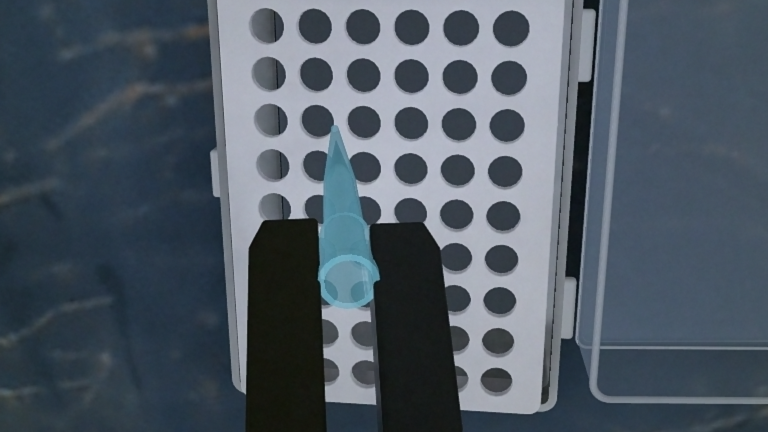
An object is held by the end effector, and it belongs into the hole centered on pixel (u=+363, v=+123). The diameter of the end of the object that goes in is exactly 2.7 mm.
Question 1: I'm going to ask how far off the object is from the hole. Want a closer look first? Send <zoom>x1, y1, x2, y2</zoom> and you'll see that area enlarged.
<zoom>240, 60, 400, 220</zoom>
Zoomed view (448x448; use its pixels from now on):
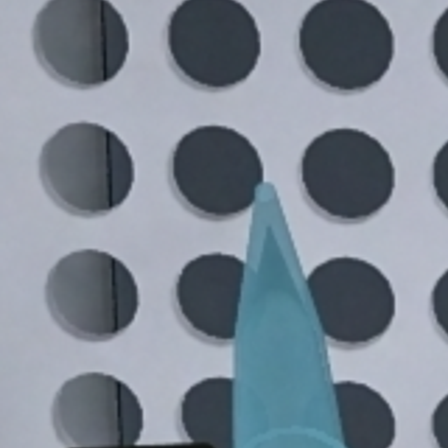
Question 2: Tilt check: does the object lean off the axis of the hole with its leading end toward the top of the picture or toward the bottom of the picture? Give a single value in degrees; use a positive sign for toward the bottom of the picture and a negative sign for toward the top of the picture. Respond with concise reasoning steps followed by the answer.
Leading end at (265, 191)
30 mm back along its center line: (279, 337)
If it were straight, that would be at (187, 293)
The difference has a component of 44.0 px toward the bottom of the picture
At about 14.24 px/mm, that's 44.0 / 14.24 = 3.1 mm
Its back end leans asin(3.1 / 30) = 6° that way, so its leading end points toward the top of the picture
Answer: -6
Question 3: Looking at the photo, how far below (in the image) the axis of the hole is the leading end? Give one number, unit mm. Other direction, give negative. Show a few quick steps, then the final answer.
Leading end at (265, 191), hole at (345, 176)
Gap along the axis ≈ 3.8 mm
Pushed straight in, it lands at (274, 180)
Its miss has a component of 5.6 px toward the bottom of the picture
Scale that way ≈ 12.27 px/mm
Offset = 5.6 / 12.27 = 0.5 mm
Answer: 0.5
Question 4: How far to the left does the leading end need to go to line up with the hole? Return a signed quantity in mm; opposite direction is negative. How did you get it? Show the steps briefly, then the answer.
Leading end at (265, 191), hole at (345, 176)
Gap along the axis ≈ 3.8 mm
Pushed straight in, it lands at (274, 180)
Its miss has a component of 71.8 px to the left
Scale that way ≈ 12.39 px/mm
Offset = 71.8 / 12.39 = 5.8 mm
Answer: -5.8
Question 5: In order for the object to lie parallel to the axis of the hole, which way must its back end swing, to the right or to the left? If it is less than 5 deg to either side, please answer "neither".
Left
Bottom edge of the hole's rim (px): (346, 224)
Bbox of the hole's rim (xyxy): [297, 128, 393, 224]
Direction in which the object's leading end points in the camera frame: [-0.08, -0.42, 0.90]
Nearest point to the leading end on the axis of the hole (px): (338, 187)
